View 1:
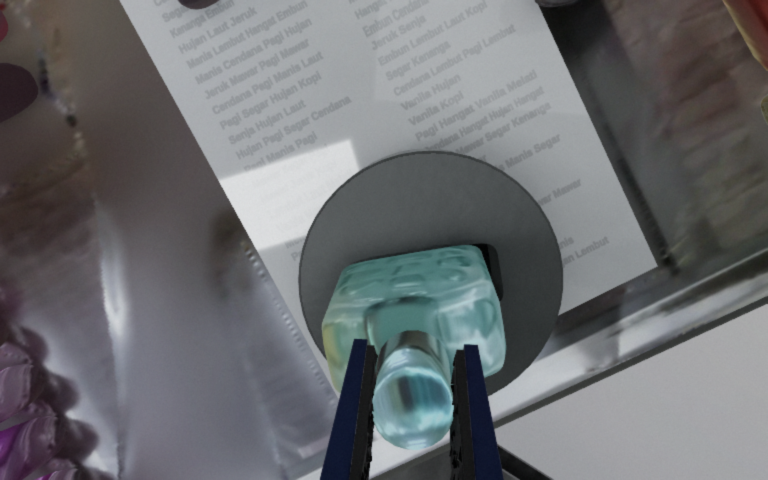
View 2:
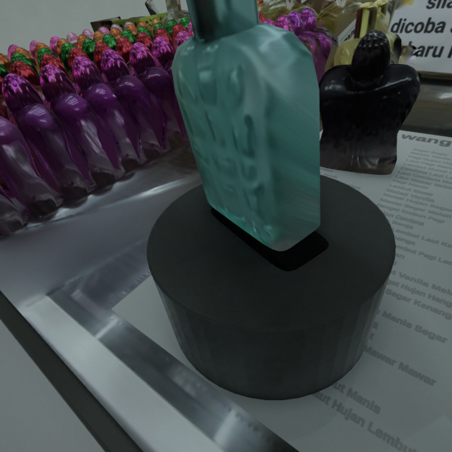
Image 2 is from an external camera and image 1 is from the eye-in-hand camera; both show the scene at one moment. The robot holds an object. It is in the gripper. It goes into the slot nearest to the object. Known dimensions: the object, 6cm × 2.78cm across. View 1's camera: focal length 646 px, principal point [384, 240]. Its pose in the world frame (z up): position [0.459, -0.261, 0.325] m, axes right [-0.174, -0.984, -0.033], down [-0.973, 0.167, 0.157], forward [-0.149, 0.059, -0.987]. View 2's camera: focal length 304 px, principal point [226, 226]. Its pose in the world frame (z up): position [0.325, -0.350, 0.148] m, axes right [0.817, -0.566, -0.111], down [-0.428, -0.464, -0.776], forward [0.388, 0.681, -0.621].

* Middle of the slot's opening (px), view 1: [429, 284]
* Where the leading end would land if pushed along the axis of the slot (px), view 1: [414, 282]
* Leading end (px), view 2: [258, 212]
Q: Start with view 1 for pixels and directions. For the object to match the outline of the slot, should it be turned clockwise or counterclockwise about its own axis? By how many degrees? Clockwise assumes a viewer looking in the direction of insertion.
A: 0°
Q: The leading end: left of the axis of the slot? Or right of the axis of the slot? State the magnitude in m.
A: 0.0066 m left
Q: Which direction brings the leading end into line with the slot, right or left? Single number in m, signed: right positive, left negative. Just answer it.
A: 0.0066
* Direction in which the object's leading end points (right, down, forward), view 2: [0.20, 0.75, 0.63]
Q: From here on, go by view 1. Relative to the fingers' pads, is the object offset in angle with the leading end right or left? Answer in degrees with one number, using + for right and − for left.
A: 0
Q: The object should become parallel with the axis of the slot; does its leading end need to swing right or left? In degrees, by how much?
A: 1° left
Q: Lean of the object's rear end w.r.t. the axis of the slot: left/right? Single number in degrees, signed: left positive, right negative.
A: 1
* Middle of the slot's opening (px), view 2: [263, 225]
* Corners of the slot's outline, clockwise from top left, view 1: [354, 263], [495, 239], [505, 305], [365, 327]
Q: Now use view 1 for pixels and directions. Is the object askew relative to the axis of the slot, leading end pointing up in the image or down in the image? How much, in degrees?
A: 5° up
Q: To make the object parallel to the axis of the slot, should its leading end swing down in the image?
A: Yes
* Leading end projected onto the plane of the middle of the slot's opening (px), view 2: [258, 217]
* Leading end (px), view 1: [414, 283]
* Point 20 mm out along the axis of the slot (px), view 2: [262, 189]
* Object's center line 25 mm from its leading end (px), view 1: [414, 304]
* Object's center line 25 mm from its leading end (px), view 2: [250, 168]
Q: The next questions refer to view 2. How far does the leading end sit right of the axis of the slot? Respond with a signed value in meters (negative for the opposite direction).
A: -0.0023
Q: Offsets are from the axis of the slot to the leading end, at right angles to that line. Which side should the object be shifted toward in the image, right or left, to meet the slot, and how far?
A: Right, 2.3 mm
